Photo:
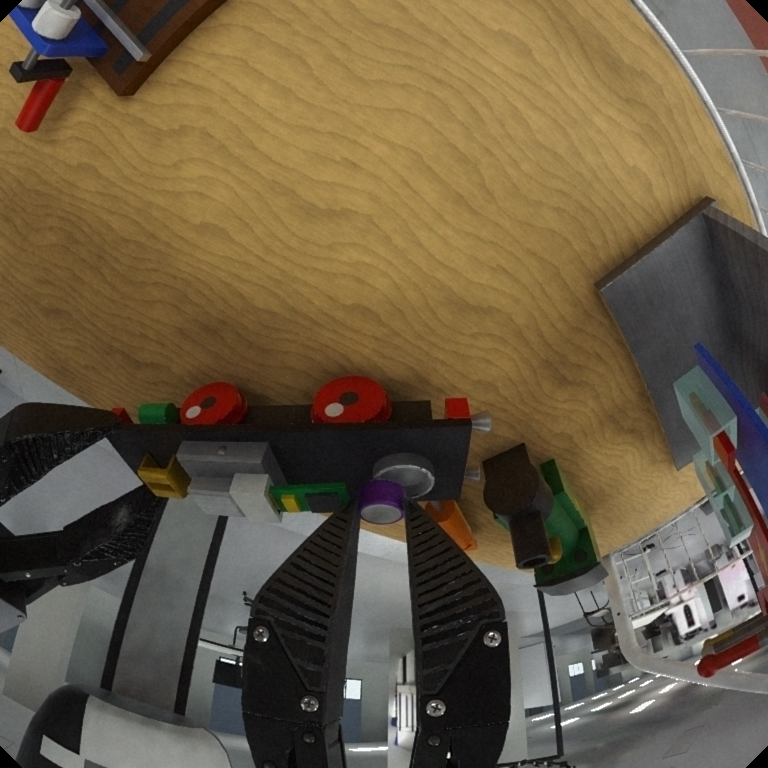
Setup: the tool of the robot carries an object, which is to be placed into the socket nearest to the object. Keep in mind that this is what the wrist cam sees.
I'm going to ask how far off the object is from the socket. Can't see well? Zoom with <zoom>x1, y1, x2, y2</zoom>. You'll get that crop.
<zoom>320, 430, 460, 570</zoom>
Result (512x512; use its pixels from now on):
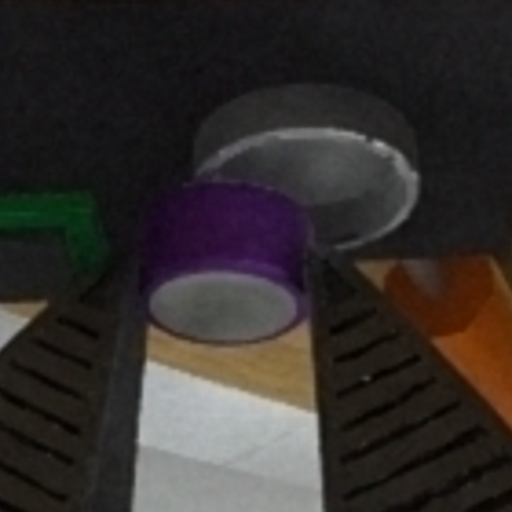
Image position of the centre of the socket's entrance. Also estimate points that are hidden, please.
[305, 196]
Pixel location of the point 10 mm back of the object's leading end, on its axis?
[223, 308]
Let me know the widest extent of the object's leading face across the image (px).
173
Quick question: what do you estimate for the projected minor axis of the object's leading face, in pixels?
91
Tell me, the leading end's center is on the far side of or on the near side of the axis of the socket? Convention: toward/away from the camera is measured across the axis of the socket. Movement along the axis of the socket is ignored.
Far side
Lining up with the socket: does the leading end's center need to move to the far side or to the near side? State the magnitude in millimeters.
5 mm to the near side
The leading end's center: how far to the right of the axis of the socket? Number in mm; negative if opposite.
-8
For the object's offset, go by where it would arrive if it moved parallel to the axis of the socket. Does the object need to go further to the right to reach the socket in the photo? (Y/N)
Y
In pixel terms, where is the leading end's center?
[225, 225]
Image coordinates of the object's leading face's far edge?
[227, 268]
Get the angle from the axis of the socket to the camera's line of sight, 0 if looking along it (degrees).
57
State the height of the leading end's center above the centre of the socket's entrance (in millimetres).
0
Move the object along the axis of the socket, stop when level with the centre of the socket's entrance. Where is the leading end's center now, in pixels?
[225, 223]
